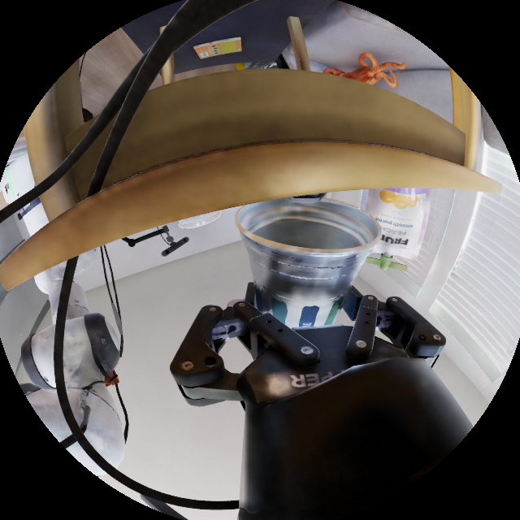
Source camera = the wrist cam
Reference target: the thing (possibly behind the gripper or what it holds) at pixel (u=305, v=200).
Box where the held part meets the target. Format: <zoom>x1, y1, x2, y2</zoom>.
<zoom>190, 110, 440, 360</zoom>
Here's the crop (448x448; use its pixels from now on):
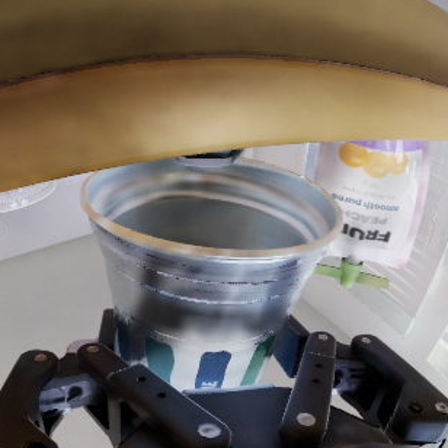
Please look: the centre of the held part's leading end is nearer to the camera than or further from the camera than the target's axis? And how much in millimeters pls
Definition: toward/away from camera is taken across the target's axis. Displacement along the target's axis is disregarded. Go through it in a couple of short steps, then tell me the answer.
Leading end at (213, 183), target at (205, 163)
Gap along the axis ≈ 7.2 mm
Pushed straight on, it lands at (213, 164)
Its miss has a component of 1.6 px nearer to the camera
Scale that way ≈ 0.87 px/mm
Offset = 1.6 / 0.87 = 1.8 mm
Answer: 1.8 mm nearer
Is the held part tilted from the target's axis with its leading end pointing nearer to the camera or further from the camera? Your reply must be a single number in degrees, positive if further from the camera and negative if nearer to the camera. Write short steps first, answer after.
Leading end at (213, 183)
50 mm back along its center line: (201, 293)
If it were straight, that would be at (211, 291)
The difference has a component of 3.0 px nearer to the camera
At about 1.46 px/mm, that's 3.0 / 1.46 = 2.1 mm
Its tail end leans asin(2.1 / 50) = 2° that way, so its leading end points further from the camera
Answer: 2
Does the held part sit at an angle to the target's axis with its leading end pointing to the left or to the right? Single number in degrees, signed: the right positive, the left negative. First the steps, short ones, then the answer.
Leading end at (213, 183)
50 mm back along its center line: (201, 293)
If it were straight, that would be at (211, 291)
The difference has a component of 9.9 px to the left
At about 2.26 px/mm, that's 9.9 / 2.26 = 4.4 mm
Its tail end leans asin(4.4 / 50) = 5° that way, so its leading end points to the right
Answer: 5
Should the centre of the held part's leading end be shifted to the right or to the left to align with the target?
left
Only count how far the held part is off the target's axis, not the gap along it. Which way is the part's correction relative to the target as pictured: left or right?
Left
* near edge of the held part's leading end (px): (215, 251)
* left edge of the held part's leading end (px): (86, 176)
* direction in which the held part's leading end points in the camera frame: [-0.03, -0.83, -0.56]
